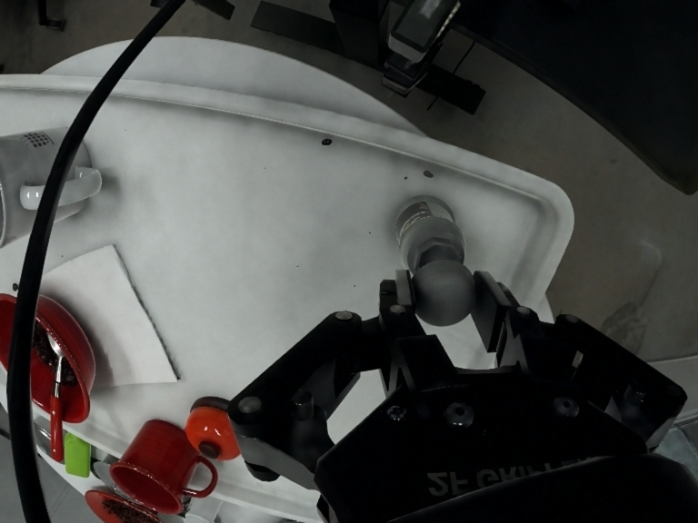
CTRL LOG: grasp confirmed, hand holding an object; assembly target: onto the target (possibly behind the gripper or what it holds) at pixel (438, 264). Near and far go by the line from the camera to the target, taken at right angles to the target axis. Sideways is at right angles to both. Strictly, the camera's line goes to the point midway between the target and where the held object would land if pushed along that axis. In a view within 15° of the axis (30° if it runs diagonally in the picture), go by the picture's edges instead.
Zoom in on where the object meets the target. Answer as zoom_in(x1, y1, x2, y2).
zoom_in(370, 220, 500, 350)
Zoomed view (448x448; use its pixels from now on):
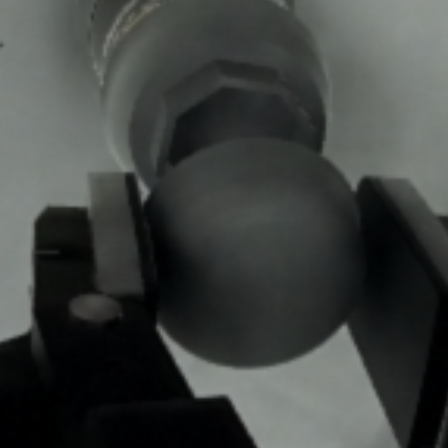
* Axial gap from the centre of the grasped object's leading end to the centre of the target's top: 21.6 mm
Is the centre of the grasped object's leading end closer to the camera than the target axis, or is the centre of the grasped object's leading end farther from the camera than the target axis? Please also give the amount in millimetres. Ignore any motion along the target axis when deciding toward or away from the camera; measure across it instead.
Farther, 2.5 mm
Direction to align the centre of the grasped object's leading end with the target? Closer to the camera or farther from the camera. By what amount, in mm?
Closer, 2.5 mm
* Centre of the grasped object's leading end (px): (248, 239)
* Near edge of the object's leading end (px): (212, 145)
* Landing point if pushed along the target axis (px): (225, 175)
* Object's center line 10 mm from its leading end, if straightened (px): (260, 275)
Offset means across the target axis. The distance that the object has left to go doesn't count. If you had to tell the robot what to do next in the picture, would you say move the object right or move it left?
I'd say move it right.
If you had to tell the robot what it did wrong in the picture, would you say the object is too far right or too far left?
I'd say it's too far left.
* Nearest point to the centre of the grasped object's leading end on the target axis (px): (261, 217)
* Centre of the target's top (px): (237, 154)
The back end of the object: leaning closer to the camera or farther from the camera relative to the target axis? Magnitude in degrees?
Farther, 5.8°
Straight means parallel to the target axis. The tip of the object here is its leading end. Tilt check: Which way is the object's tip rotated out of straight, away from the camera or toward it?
The tip is rotated 5.8° toward the camera.
